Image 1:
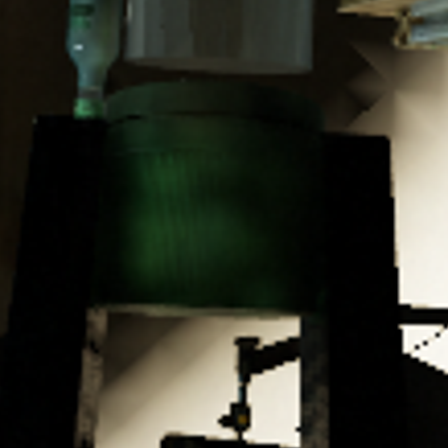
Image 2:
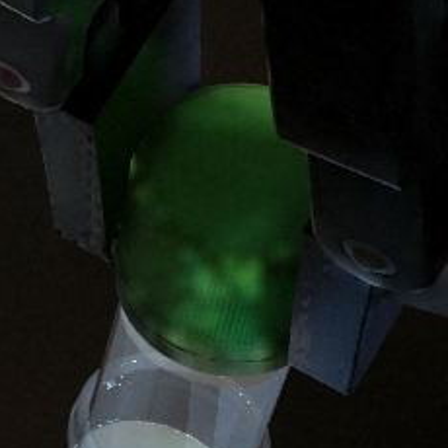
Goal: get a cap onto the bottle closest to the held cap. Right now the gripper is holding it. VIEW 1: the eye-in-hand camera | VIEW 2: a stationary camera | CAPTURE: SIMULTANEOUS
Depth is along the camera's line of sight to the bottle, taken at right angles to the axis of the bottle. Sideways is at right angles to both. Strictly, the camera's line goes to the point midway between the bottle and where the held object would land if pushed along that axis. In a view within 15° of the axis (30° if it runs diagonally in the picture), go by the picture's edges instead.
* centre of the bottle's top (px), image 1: [219, 66]
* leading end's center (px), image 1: [215, 111]
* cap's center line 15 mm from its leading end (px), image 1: [208, 242]
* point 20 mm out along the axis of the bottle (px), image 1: [210, 244]
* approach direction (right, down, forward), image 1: [0.05, -1.00, 0.01]
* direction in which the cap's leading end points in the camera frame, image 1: [0.04, -0.97, 0.25]
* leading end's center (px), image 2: [223, 284]
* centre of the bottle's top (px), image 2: [208, 319]
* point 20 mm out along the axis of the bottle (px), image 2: [249, 194]
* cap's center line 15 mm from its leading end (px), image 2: [241, 209]
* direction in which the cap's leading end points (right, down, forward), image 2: [0.04, 0.62, 0.78]
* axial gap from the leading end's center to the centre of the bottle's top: 5 mm
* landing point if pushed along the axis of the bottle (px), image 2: [214, 314]
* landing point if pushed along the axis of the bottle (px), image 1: [217, 67]

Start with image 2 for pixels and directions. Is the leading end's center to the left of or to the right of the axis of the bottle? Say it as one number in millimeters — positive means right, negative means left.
0

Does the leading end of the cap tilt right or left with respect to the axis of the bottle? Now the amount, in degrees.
2.9 degrees right

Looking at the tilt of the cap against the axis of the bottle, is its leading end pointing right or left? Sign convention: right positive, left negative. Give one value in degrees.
2.9

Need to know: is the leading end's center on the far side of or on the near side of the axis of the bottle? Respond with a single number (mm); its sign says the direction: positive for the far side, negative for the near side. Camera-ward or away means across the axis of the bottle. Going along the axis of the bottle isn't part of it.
1

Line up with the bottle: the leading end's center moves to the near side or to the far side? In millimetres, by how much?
1 mm to the near side

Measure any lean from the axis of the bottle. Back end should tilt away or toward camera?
away

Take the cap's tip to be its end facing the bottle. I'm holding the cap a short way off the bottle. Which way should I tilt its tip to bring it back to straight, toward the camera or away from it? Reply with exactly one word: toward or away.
toward
